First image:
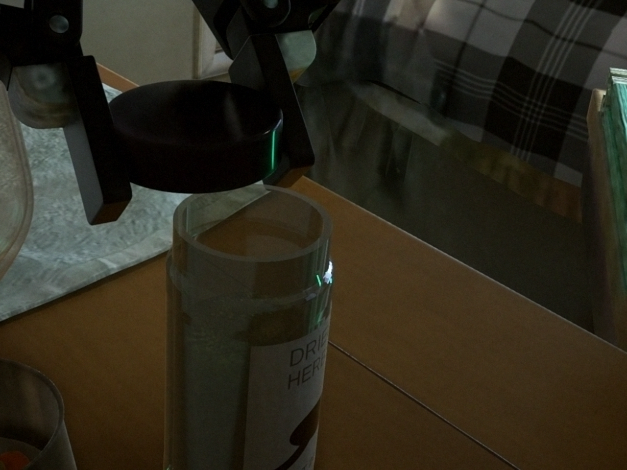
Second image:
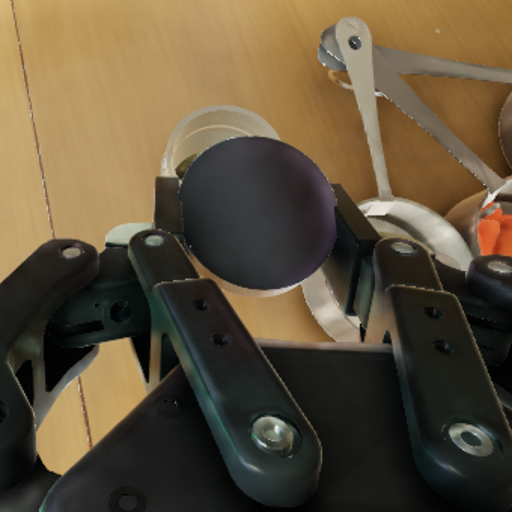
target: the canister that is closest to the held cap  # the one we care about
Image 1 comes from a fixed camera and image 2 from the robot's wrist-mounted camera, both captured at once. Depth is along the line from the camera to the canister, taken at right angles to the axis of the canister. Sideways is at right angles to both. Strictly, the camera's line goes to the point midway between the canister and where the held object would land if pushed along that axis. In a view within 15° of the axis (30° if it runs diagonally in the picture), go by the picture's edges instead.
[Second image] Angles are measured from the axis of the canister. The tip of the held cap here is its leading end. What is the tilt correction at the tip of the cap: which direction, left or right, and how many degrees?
Right, 2°
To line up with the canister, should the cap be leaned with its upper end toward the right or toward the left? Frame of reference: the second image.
Its upper end should be leaned toward the left.
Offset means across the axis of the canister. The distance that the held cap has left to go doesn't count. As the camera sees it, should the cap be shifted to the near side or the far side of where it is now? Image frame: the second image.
the far side
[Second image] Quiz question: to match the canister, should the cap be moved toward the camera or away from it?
Away from it
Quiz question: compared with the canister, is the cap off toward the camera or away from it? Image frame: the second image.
Toward it
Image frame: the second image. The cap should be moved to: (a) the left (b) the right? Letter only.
a
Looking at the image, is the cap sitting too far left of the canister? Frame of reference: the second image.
No
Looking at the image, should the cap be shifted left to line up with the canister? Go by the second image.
Yes
